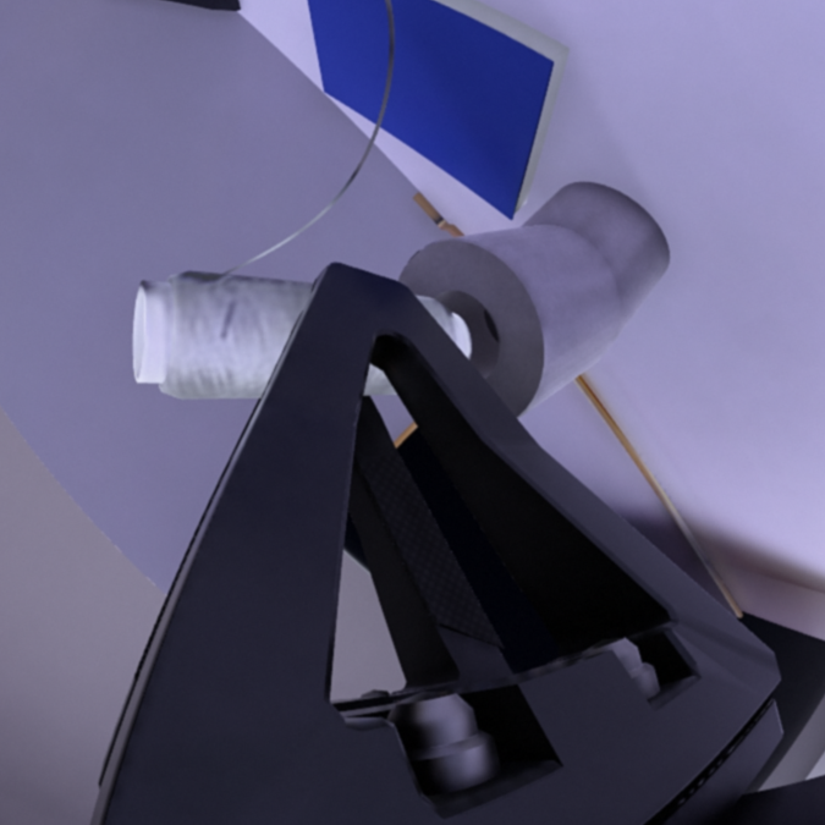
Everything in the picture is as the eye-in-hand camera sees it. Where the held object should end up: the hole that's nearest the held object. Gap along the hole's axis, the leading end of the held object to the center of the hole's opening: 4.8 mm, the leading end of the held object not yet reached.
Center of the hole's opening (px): (459, 337)
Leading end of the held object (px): (445, 347)
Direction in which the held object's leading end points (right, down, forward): [0.78, 0.03, 0.62]
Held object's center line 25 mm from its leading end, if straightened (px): (347, 388)
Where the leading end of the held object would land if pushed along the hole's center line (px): (461, 341)
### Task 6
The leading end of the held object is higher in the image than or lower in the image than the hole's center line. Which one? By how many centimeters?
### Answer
0.08 cm lower
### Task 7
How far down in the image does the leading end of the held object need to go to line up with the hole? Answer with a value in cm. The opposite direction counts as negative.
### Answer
-0.08
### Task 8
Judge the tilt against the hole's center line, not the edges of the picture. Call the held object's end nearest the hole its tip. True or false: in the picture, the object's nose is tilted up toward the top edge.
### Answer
False
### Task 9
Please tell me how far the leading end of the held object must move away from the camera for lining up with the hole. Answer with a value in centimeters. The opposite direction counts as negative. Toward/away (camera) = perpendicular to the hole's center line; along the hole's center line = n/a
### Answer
0.01
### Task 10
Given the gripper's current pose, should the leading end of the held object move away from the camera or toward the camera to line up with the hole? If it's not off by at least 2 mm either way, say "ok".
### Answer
ok
